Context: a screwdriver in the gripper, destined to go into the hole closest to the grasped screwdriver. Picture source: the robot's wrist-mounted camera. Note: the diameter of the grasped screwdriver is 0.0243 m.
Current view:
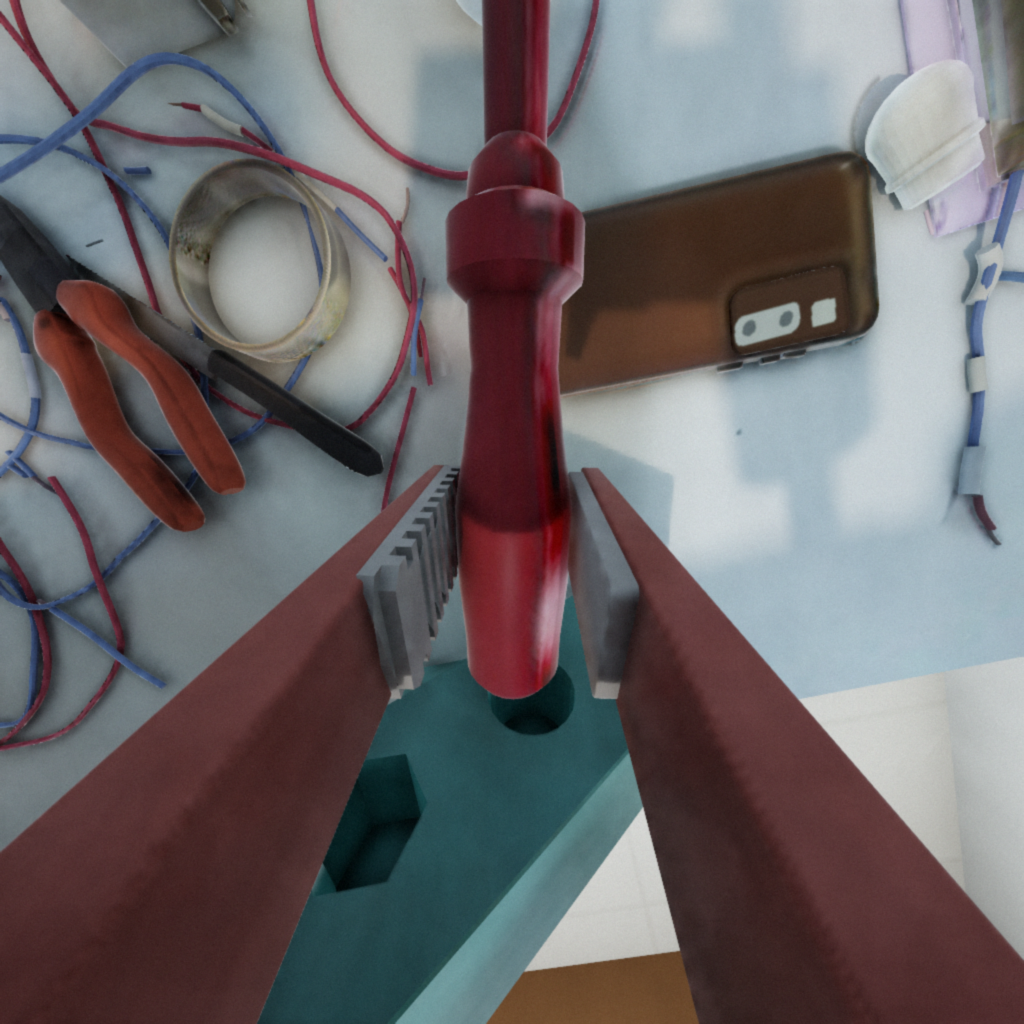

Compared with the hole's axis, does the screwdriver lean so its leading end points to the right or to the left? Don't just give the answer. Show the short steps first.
Leading end at (512, 670)
50 mm back along its center line: (514, 481)
If it were straight, that would be at (507, 486)
The difference has a component of 6.6 px to the right
At about 4.98 px/mm, that's 6.6 / 4.98 = 1.3 mm
Its rear end leans asin(1.3 / 50) = 1° that way, so its leading end points to the left
=> left
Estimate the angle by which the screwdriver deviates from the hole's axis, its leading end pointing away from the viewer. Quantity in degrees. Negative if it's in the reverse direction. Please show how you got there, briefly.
Leading end at (512, 670)
50 mm back along its center line: (514, 481)
If it were straight, that would be at (507, 486)
The difference has a component of 5.1 px away from the viewer
At about 1.57 px/mm, that's 5.1 / 1.57 = 3.2 mm
Its rear end leans asin(3.2 / 50) = 4° that way, so its leading end points toward the viewer
=> -4
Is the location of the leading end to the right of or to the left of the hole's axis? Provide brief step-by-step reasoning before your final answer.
Leading end at (512, 670), hole at (531, 690)
Gap along the axis ≈ 14.1 mm
Pushed straight in, it lands at (513, 708)
Its miss has a component of 17.5 px to the left
Scale that way ≈ 3.54 px/mm
Offset = 17.5 / 3.54 = 4.9 mm
=> left
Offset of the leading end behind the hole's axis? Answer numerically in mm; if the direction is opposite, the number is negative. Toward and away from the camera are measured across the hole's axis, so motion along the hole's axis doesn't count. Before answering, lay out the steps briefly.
Leading end at (512, 670), hole at (531, 690)
Gap along the axis ≈ 14.1 mm
Pushed straight in, it lands at (513, 708)
Its miss has a component of 17.9 px toward the viewer
Scale that way ≈ 3.29 px/mm
Offset = 17.9 / 3.29 = 5.4 mm
=> -5.4
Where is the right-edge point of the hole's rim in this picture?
(574, 690)
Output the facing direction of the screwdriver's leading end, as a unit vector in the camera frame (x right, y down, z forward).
[0.00, 0.94, 0.33]
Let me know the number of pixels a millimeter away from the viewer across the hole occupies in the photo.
3.1
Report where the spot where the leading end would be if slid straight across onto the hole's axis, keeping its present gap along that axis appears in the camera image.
(531, 653)
